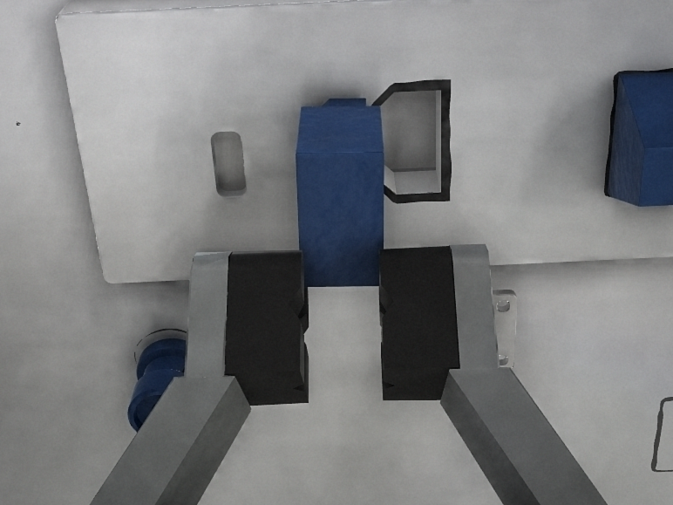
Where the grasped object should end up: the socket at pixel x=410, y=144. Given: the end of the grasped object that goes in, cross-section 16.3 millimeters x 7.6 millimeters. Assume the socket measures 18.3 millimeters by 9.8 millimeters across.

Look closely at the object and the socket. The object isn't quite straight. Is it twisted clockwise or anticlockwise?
clockwise

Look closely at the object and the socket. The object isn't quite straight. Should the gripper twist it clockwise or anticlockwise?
anticlockwise

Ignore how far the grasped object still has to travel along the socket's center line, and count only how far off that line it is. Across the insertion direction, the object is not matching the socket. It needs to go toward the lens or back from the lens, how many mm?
Back from the lens, 1.5 mm.

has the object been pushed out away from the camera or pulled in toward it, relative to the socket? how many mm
pulled in toward the camera, 1.5 mm

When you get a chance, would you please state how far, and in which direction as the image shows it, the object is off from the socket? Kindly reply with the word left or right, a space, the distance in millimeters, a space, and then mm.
left 10.9 mm
